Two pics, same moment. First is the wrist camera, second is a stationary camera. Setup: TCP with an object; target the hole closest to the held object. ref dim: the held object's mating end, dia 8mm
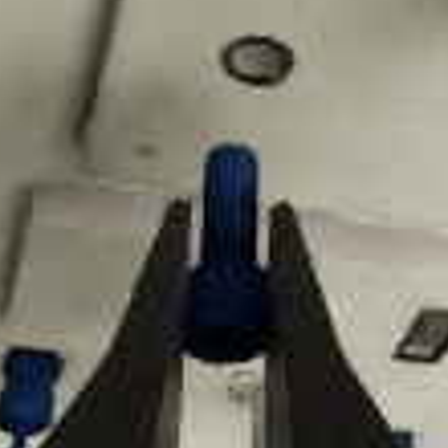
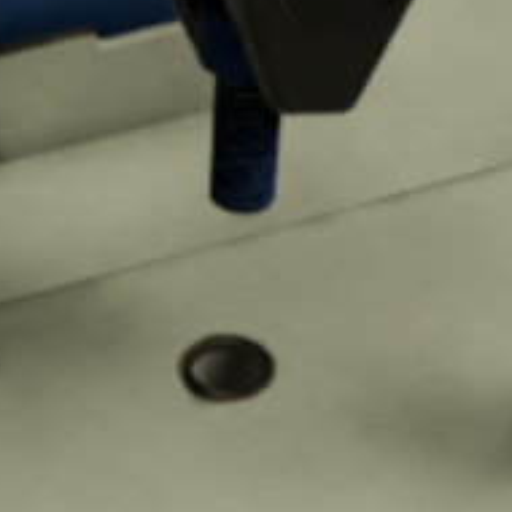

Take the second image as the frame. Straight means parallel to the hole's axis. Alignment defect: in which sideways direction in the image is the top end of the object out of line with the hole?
Right
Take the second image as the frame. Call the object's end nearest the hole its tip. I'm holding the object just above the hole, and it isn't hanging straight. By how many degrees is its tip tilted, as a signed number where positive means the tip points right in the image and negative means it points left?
-2°
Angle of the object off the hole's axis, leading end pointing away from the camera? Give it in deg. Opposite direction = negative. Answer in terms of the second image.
-1
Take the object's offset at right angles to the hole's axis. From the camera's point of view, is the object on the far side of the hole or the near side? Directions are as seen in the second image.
The far side
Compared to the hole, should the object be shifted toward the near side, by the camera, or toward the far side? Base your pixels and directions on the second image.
Toward the near side, 5.8 mm.
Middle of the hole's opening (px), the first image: (258, 61)
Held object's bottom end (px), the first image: (232, 160)
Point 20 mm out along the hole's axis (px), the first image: (255, 162)
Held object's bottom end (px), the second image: (241, 197)
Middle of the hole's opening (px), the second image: (226, 367)
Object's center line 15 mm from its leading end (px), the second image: (248, 93)
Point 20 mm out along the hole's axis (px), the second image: (228, 246)
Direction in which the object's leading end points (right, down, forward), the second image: [0.03, 0.79, 0.61]
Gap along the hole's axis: 23.2 mm
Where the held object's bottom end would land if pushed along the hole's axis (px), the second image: (238, 338)
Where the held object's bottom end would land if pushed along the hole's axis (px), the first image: (237, 42)
